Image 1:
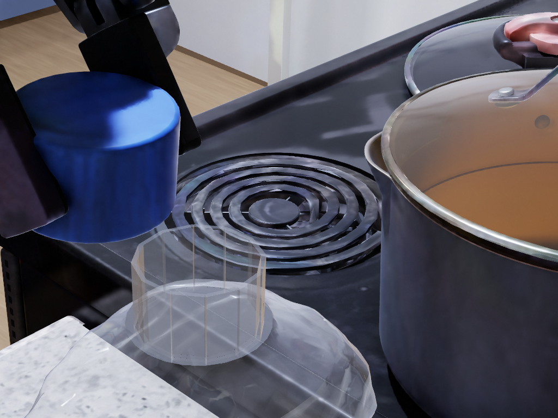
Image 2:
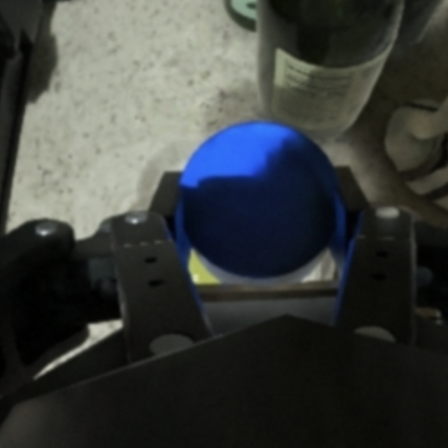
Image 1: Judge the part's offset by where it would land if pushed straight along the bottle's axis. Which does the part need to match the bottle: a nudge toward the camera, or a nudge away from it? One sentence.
It needs a nudge away from the camera.
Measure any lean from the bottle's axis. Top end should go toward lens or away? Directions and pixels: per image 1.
away
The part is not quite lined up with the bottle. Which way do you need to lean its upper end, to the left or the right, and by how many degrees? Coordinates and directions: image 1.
To the left, 3°
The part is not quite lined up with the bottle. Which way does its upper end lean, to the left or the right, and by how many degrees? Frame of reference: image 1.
To the right, 3°
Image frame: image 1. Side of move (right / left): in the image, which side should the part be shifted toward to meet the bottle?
Right
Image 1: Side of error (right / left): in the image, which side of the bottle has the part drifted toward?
Left
